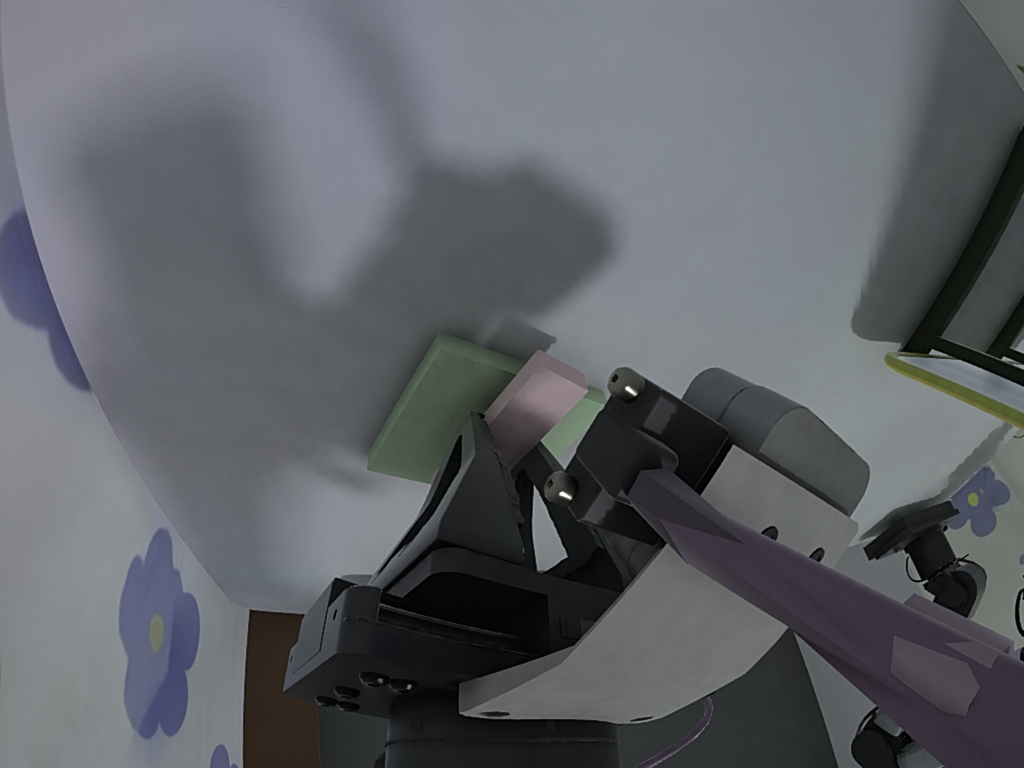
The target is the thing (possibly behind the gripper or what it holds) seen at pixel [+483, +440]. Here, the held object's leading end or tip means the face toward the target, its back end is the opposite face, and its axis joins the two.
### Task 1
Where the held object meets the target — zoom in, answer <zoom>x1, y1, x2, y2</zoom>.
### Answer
<zoom>310, 150, 790, 630</zoom>
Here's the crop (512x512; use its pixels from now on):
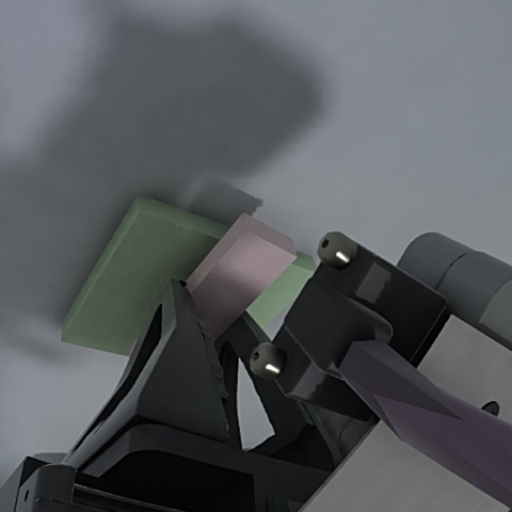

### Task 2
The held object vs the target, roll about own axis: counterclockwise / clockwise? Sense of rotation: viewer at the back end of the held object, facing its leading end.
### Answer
clockwise

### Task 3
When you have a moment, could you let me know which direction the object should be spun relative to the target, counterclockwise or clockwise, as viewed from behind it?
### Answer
Counterclockwise

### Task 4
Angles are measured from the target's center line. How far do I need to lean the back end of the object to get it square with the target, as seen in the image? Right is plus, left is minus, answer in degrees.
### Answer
7°

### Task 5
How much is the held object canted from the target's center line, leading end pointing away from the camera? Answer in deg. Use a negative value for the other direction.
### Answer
7

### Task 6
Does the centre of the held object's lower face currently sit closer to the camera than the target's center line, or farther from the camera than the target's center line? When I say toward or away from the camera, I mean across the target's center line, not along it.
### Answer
closer

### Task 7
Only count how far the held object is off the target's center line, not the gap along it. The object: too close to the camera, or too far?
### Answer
Too close

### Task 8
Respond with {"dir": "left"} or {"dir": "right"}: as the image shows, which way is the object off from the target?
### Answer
{"dir": "right"}

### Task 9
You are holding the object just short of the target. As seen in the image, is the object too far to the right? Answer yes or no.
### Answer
Yes
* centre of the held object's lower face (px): (203, 299)
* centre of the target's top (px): (185, 310)
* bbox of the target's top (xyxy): [59, 210, 320, 374]
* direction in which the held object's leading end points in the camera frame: [-0.03, -0.64, 0.77]
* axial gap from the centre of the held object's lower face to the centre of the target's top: 9.5 mm
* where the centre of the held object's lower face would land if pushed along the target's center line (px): (199, 279)
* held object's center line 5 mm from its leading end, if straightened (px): (205, 310)
